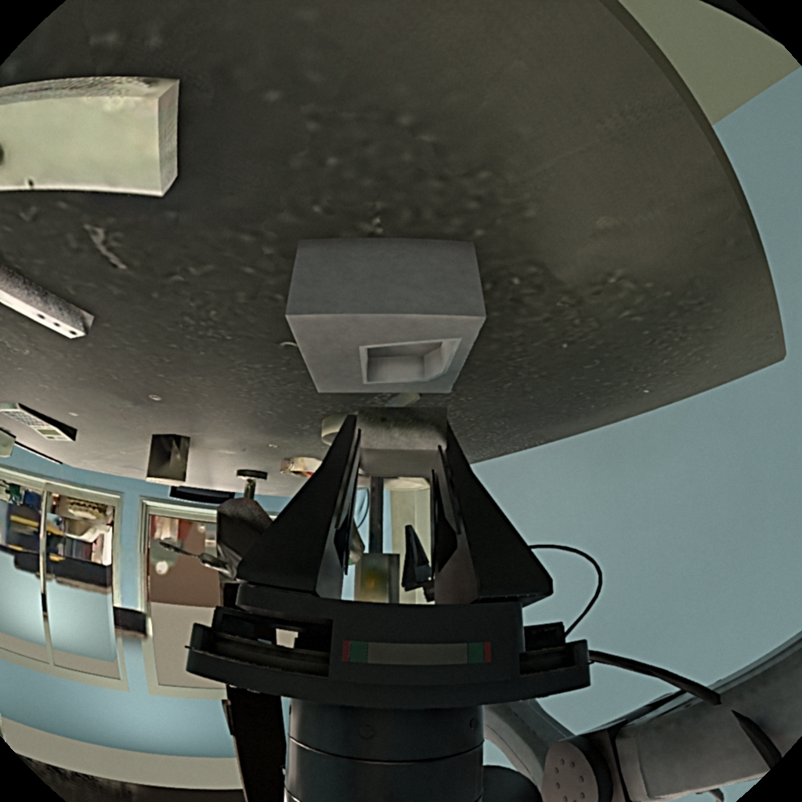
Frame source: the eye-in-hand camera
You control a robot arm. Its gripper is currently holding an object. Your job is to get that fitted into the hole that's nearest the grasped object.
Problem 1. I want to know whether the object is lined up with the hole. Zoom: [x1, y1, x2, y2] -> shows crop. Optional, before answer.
[300, 320, 520, 540]
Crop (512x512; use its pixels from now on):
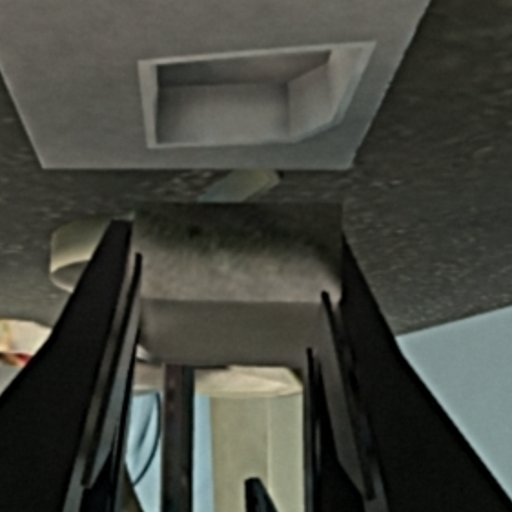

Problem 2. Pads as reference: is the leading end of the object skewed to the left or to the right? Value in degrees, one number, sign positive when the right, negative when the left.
0

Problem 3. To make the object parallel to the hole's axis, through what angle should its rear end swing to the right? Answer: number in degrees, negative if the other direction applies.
+4

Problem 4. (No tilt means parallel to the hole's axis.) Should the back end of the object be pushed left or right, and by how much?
Right, 4°

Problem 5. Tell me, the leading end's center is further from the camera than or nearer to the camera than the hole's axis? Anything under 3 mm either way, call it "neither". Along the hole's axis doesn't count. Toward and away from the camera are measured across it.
neither

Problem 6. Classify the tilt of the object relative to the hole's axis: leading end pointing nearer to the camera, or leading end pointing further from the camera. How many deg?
1° further

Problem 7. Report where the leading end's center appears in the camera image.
[232, 233]

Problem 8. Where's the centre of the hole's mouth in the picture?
[247, 100]

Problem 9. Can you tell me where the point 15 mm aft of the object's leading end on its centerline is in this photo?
[226, 316]

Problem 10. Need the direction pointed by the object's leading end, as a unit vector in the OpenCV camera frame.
[0.06, -0.93, 0.36]

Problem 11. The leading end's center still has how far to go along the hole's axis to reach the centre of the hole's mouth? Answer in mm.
25.9 mm

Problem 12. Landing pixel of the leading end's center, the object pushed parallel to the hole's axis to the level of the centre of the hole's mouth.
[229, 100]

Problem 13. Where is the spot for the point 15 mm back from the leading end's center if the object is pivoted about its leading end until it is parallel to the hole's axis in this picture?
[233, 316]

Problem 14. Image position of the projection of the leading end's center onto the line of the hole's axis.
[251, 233]
